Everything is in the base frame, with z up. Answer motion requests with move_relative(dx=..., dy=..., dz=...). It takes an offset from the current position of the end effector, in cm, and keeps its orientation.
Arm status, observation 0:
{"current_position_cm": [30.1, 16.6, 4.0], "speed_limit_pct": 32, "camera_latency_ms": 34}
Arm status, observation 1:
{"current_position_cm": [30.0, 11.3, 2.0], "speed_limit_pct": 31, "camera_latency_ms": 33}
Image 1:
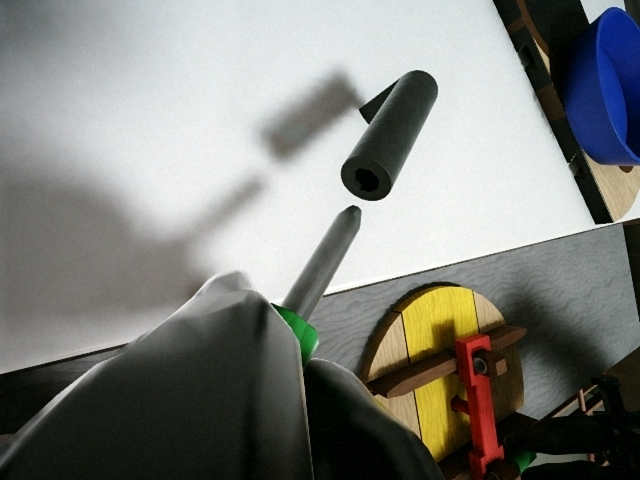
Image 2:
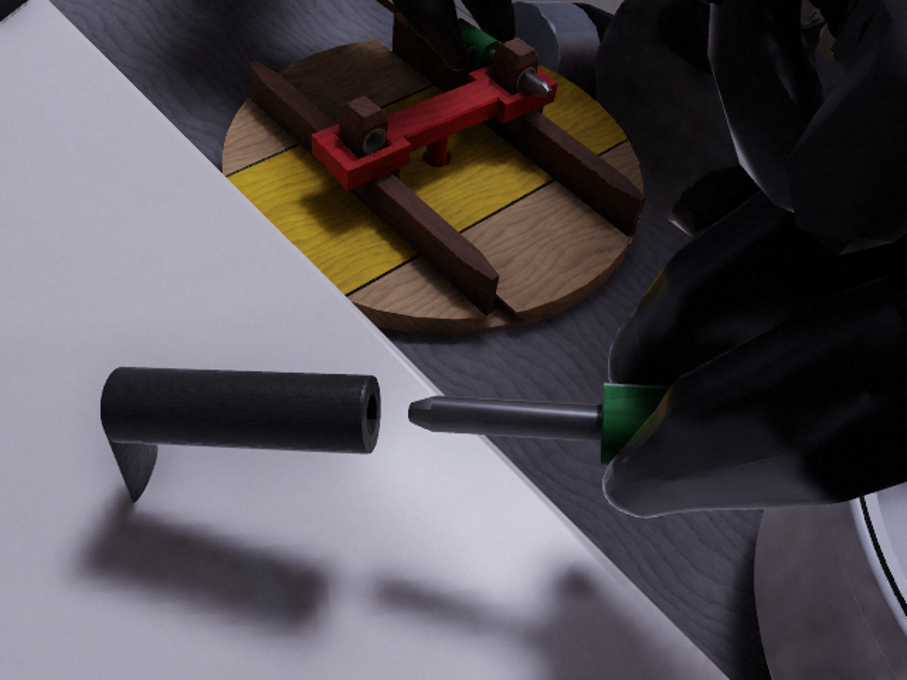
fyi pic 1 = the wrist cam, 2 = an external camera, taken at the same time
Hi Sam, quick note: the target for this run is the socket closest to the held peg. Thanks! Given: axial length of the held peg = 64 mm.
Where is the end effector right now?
[30.0, 11.3, 2.0]

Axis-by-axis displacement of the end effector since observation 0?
[-0.1, -5.3, -2.0]

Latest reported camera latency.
33 ms

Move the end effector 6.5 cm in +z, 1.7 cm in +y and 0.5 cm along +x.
move_relative(dx=0.5, dy=1.7, dz=6.5)
